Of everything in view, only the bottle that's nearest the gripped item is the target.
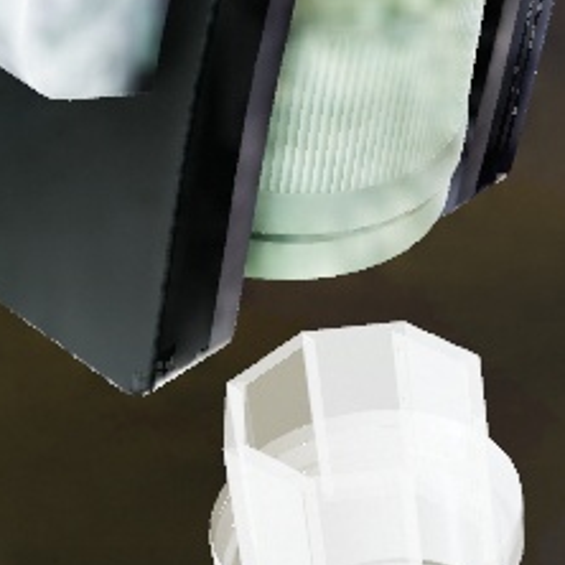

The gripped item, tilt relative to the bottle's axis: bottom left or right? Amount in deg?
Left, 12 degrees
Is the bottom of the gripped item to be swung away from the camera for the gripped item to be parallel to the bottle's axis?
No
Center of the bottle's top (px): (355, 401)
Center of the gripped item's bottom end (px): (270, 167)
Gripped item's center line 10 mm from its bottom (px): (285, 50)
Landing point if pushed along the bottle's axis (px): (302, 412)
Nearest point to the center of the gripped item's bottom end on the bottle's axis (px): (326, 158)
